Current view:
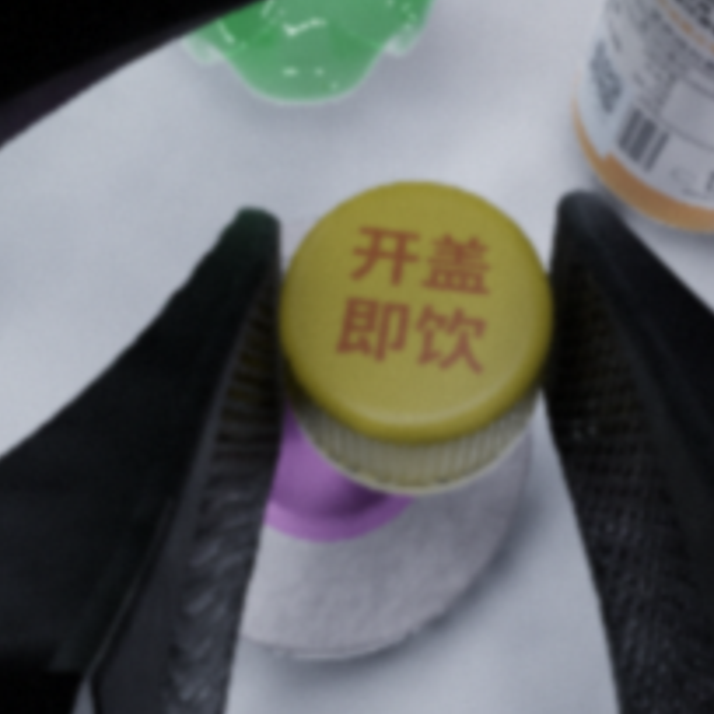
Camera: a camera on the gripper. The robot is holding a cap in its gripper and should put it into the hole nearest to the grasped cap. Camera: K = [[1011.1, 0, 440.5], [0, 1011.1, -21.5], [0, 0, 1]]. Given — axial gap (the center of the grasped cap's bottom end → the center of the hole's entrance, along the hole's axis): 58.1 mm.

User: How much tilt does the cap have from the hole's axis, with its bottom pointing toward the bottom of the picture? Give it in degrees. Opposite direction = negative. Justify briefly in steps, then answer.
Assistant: Bottom at x=414, y=357
10 mm back along its center line: x=415, y=322
If it were straight, that would be at x=418, y=333
The difference has a component of 11.3 px toward the top of the picture
At about 9.09 px/mm, that's 11.3 / 9.09 = 1.2 mm
Its back end leans asin(1.2 / 10) = 7° that way, so its bottom points toward the bottom of the picture
Final answer: 7
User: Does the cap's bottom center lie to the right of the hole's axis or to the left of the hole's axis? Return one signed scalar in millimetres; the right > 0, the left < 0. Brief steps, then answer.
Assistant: Bottom at x=414, y=357, hole at x=331, y=410
Gap along the axis ≈ 58.1 mm
Pushed straight in, it lands at x=396, y=450
Its miss has a component of 67.2 px to the right
Scale that way ≈ 5.97 px/mm
Offset = 67.2 / 5.97 = 11.3 mm
Final answer: 11.3
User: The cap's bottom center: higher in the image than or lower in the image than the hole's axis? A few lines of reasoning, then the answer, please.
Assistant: Bottom at x=414, y=357, hole at x=331, y=410
Gap along the axis ≈ 58.1 mm
Pushed straight in, it lands at x=396, y=450
Its miss has a component of 39.5 px toward the bottom of the picture
Scale that way ≈ 6.41 px/mm
Offset = 39.5 / 6.41 = 6.2 mm
Final answer: Lower
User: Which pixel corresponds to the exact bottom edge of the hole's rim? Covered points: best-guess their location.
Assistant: x=324, y=519
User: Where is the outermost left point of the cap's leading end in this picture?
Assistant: x=285, y=356
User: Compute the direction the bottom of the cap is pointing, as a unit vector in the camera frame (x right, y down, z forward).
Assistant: [-0.04, 0.67, 0.74]
